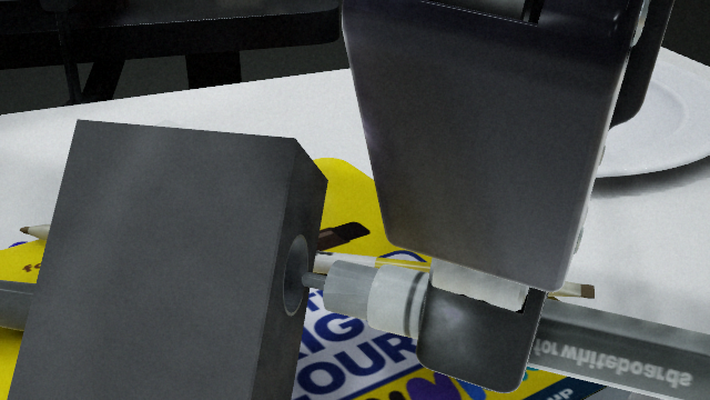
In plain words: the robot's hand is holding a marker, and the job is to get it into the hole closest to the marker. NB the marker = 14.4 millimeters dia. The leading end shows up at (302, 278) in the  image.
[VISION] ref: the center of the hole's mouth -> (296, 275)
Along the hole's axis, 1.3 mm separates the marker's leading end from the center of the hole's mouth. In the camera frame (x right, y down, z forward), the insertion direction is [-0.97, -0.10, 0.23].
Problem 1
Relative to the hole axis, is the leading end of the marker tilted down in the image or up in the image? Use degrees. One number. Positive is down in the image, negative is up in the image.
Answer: -5
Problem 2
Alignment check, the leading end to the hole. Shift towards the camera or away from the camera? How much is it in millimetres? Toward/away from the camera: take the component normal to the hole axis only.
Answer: 0 mm
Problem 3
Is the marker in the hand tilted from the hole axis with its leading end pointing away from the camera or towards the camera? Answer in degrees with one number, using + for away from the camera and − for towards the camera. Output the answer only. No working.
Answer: 6
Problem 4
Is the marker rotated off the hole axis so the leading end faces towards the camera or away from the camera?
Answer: away
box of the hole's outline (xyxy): [283, 237, 307, 312]
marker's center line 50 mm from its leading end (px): (520, 328)
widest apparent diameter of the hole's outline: 76 px
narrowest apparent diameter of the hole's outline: 21 px
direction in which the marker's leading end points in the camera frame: [-0.93, -0.18, 0.34]
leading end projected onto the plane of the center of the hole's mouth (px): (296, 277)
